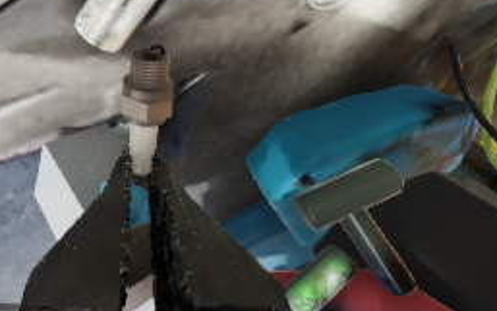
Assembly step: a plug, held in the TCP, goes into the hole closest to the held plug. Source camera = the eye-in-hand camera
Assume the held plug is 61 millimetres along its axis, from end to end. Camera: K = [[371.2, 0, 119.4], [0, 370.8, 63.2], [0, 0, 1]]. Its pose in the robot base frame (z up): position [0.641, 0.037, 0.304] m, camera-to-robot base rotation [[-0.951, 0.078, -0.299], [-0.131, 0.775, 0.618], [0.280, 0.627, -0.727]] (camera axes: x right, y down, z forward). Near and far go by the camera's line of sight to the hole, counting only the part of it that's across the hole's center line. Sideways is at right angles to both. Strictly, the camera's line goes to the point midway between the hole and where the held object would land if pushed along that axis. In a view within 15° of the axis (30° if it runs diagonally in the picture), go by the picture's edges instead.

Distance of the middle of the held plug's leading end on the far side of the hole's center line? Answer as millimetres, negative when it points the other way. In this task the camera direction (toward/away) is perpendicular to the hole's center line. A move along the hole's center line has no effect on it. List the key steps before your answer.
Leading end at (139, 181), hole at (125, 202)
Gap along the axis ≈ 22.7 mm
Pushed straight in, it lands at (126, 211)
Its miss has a component of 8.1 px towards the camera
Scale that way ≈ 1.9 px/mm
Offset = 8.1 / 1.9 = 4.3 mm
=> -4.3
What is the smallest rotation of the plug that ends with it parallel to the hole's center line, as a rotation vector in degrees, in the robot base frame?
[-16, 2, -6]
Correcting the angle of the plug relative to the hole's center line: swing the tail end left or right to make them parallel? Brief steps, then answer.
Leading end at (139, 181)
50 mm back along its center line: (148, 72)
If it were straight, that would be at (178, 94)
The difference has a component of 36.1 px left
At about 2.88 px/mm, that's 36.1 / 2.88 = 12.5 mm
Its tail end leans asin(12.5 / 50) = 14° that way, so its leading end points right
=> right
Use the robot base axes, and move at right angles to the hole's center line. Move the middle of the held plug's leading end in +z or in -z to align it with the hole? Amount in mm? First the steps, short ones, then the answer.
Move right ≈ -2.0 mm, along [-0.78, 0.08, 0.62]
Move away from the camera ≈ 4.3 mm, along [-0.62, 0.07, -0.78]
z: -2.0 × 0.62 + 4.3 × -0.78 = -4.6 mm
=> -z, 4.6 mm
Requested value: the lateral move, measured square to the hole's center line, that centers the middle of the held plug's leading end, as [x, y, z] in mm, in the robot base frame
[-1.1, 0.1, -4.6]
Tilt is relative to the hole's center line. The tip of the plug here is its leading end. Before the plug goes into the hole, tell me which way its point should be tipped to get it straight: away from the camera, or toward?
Away
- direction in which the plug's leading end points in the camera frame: [-0.05, 0.92, 0.39]
